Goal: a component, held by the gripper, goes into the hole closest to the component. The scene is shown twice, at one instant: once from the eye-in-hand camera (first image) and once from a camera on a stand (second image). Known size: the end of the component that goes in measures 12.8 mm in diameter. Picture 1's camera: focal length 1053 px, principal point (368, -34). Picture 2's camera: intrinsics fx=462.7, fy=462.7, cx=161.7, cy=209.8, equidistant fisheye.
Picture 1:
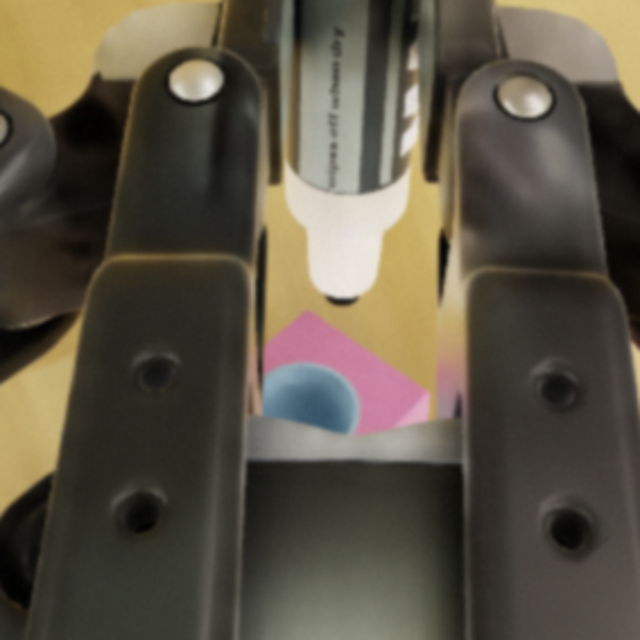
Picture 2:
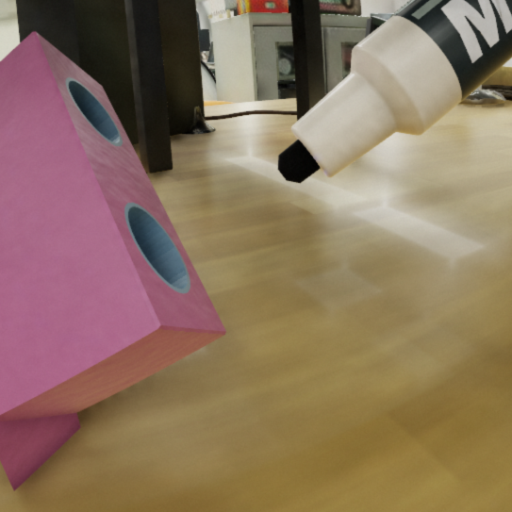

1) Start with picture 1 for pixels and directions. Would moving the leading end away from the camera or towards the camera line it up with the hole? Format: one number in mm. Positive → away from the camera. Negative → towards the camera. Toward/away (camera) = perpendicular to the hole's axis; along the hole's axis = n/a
0.1
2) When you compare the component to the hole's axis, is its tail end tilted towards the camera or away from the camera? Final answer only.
Towards
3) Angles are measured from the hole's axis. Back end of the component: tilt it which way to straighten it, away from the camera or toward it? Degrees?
Away from the camera, 4°
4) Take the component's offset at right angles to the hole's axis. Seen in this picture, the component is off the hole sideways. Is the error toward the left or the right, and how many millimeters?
Toward the right, 6.1 mm
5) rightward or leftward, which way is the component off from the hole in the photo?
rightward
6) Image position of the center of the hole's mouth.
(301, 409)
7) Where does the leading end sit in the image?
(341, 298)
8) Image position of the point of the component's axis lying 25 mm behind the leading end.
(347, 181)
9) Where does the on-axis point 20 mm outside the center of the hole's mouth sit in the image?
(302, 325)
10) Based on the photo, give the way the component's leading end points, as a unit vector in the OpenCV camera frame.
[-0.05, 0.85, 0.53]
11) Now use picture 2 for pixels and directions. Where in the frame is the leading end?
(282, 174)
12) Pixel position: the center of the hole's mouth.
(158, 247)
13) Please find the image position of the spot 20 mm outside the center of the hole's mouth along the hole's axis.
(248, 186)
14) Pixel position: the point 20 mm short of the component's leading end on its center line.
(375, 100)
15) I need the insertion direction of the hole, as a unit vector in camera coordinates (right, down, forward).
[-0.79, 0.55, 0.26]
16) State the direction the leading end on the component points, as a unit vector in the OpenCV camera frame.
[-0.75, 0.60, 0.28]
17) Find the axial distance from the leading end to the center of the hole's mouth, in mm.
26.2
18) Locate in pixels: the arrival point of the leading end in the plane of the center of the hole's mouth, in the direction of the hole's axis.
(155, 259)
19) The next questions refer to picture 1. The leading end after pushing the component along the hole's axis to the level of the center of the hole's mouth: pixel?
(337, 410)
